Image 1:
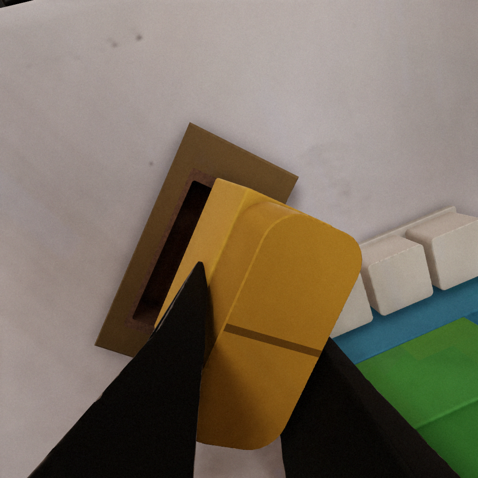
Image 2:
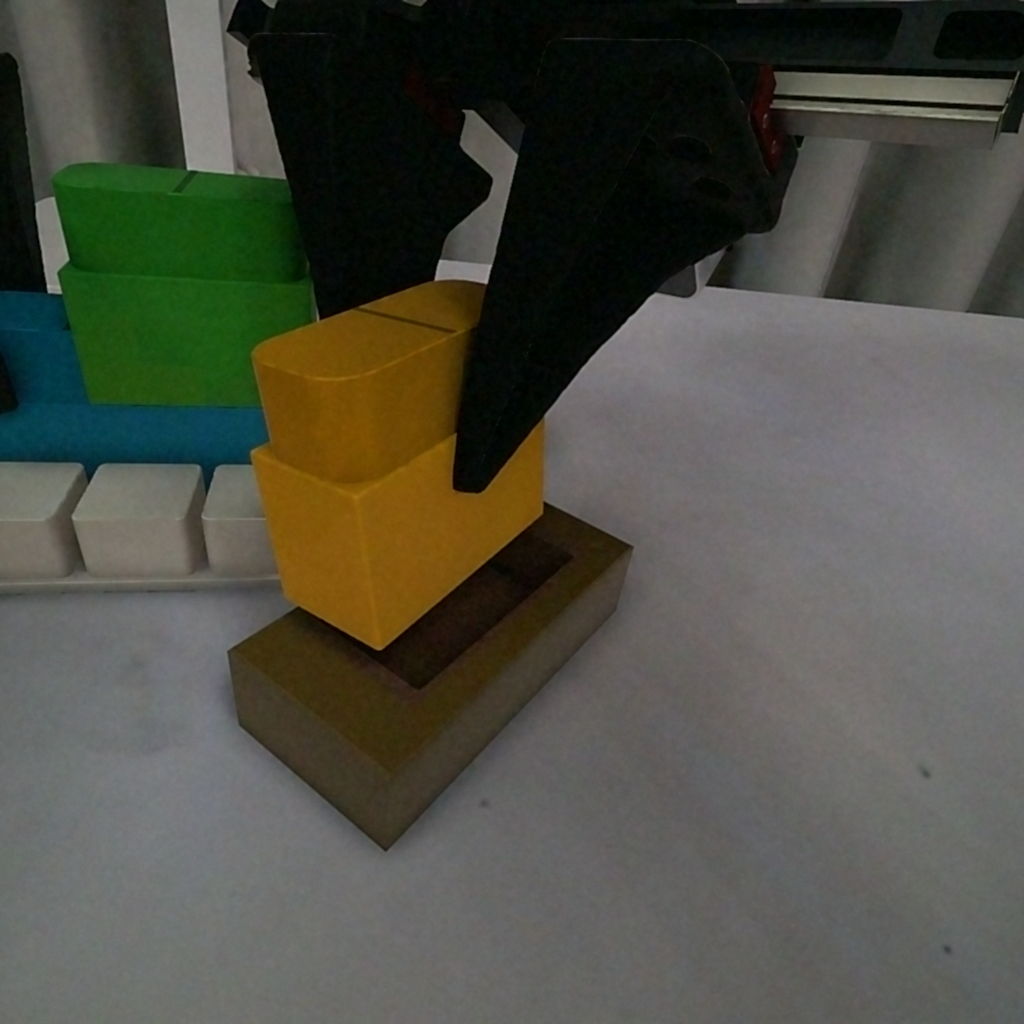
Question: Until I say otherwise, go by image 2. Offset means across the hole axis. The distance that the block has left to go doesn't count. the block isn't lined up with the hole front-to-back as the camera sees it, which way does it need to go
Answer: back, away from the camera

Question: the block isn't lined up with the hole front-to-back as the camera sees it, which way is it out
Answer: forward, toward the camera

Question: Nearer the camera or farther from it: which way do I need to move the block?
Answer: Farther from it.

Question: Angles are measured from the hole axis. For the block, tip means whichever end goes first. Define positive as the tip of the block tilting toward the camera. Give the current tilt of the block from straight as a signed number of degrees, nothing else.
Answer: 2

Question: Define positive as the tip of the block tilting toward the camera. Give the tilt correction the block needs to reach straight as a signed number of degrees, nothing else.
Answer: -2

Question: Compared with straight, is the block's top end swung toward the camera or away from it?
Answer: The top end is swung away from the camera.

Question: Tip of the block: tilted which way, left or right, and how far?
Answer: 7° to the right

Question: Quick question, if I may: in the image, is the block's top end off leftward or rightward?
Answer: It is off 7° leftward.

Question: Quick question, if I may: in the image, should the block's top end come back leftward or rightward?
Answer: It should come back 7° rightward.

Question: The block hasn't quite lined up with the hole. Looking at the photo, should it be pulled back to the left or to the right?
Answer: It should be pulled back to the right.

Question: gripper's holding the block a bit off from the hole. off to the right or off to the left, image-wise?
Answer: to the left

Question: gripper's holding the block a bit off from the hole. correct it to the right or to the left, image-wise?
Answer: to the right
